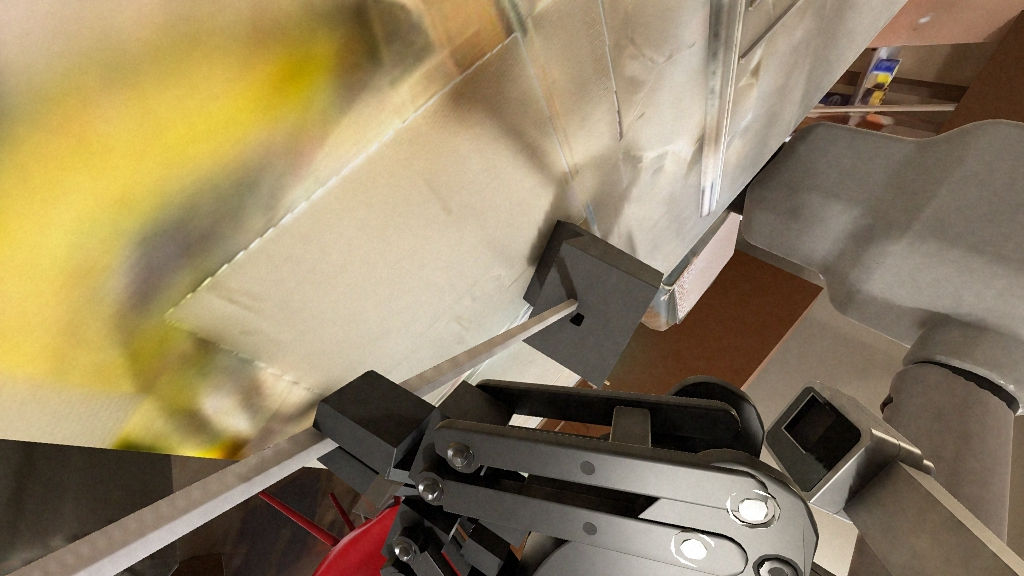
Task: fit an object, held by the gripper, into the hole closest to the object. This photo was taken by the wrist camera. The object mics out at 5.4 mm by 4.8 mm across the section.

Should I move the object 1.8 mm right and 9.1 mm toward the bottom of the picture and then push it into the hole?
Not yet. Swing the object's back end 5 deg right, pivoting on its leading end. Then make that move, and slide it straight in.

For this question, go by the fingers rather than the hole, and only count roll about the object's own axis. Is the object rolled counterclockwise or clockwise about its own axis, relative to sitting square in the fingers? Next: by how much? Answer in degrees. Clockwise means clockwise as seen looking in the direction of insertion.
1 deg counterclockwise

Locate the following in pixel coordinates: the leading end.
(572, 304)

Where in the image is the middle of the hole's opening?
(576, 318)

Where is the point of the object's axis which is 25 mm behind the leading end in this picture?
(555, 313)

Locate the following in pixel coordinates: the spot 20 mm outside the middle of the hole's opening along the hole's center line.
(567, 328)

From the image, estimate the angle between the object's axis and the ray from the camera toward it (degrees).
23

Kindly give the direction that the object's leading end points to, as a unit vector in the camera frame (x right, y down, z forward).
[0.49, -0.15, 0.86]

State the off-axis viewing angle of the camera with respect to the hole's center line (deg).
21

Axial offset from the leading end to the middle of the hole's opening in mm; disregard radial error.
3.1 mm

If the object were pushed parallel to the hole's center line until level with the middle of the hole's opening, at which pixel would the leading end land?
(574, 303)

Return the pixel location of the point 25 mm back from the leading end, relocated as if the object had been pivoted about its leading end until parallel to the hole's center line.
(559, 315)
